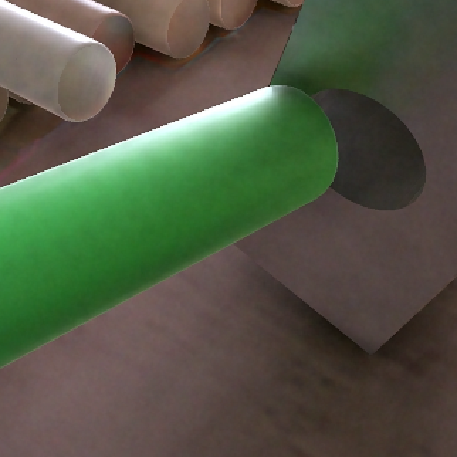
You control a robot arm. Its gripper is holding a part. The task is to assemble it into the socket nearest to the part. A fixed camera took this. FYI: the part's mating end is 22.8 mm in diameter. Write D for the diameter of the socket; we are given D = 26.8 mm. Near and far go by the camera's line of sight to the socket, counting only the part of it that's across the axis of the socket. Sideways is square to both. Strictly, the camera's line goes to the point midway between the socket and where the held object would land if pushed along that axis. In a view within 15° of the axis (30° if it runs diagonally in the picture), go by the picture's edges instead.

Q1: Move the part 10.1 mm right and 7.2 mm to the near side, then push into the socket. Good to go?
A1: Not yet. Tilt the part's tail end 14.3° right and 10.4° to the far side, pivoting on its leading end. Then make that move, and push it straight in.
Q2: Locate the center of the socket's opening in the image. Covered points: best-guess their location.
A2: (358, 152)
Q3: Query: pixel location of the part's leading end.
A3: (291, 142)
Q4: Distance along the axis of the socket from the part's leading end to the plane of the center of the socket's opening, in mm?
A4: 3.2 mm
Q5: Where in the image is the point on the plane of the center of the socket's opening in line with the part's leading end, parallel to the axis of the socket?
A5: (301, 133)
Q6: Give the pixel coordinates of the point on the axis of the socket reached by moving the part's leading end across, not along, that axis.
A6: (349, 162)
